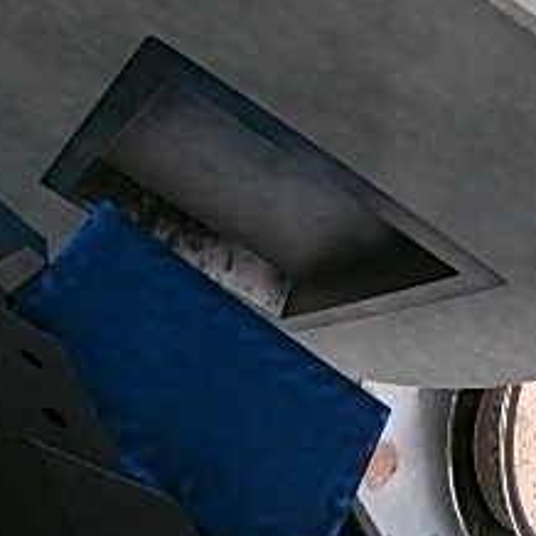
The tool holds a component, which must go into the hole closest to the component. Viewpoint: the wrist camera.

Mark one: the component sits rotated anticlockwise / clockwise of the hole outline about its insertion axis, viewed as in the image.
anticlockwise
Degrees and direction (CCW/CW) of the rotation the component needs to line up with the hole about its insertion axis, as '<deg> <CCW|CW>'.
6 CW
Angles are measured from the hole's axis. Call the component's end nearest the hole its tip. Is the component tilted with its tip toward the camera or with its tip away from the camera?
It's tilted 10° with its tip away from the camera.
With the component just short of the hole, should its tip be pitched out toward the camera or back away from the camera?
Out toward the camera
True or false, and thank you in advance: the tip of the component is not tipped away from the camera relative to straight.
False
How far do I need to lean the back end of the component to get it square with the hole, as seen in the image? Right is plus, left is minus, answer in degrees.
6°
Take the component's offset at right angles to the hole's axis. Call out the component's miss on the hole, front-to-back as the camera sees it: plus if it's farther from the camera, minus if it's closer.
+10.0 mm
